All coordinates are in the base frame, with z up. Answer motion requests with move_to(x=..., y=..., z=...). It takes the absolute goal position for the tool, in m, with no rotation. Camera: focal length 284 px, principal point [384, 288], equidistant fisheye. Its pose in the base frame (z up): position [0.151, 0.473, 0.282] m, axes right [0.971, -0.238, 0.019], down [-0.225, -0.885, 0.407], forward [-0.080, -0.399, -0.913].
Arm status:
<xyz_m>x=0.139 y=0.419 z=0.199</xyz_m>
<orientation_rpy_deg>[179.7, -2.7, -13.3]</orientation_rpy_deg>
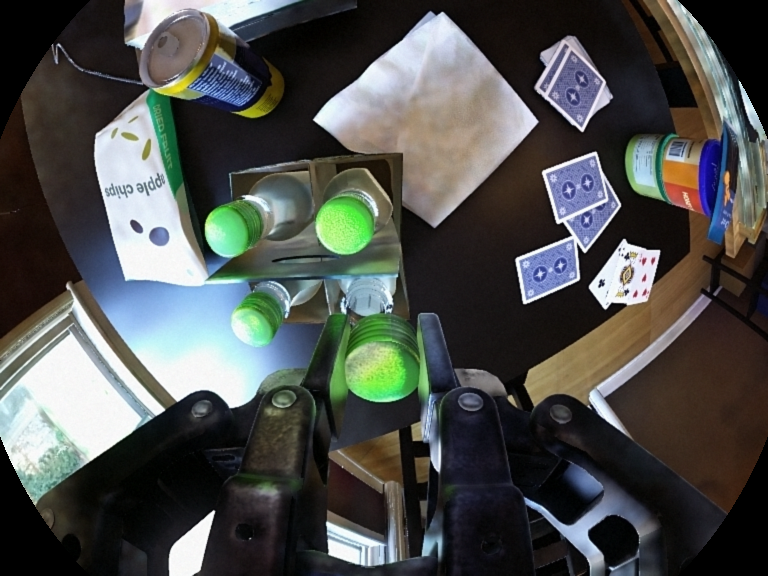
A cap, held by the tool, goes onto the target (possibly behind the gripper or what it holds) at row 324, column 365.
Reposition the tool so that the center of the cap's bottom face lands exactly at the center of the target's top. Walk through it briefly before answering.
Now at x=0.139 y=0.419 z=0.199
Move by x=-0.011 y=-0.011 z=-0.035
x: 0.139 - 0.011 = 0.128
y: 0.419 - 0.011 = 0.408
z: 0.199 - 0.035 = 0.164
So: move_to(x=0.128, y=0.408, z=0.164)
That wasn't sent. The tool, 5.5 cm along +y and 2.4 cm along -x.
move_to(x=0.115, y=0.474, z=0.199)
